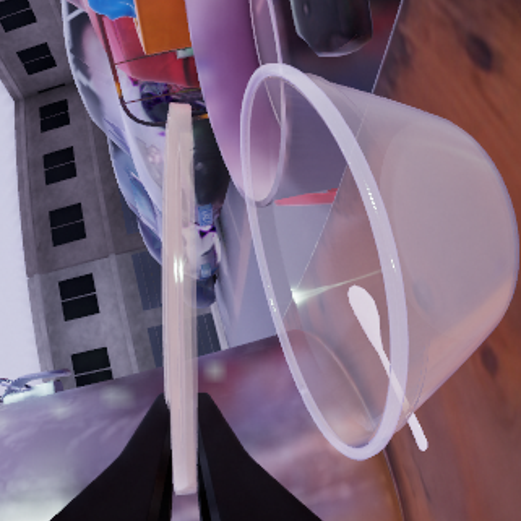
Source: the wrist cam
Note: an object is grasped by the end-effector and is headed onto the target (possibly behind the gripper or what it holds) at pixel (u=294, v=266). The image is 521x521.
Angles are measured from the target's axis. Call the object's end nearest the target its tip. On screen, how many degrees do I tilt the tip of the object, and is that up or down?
13°, up

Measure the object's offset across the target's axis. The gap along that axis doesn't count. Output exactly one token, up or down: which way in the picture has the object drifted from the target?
down

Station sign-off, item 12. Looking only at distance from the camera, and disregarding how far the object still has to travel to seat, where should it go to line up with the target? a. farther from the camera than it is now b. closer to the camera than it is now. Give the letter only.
b

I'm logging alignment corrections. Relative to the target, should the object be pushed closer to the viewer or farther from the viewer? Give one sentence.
It should be pushed closer to the viewer.

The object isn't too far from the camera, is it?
Yes, it is.
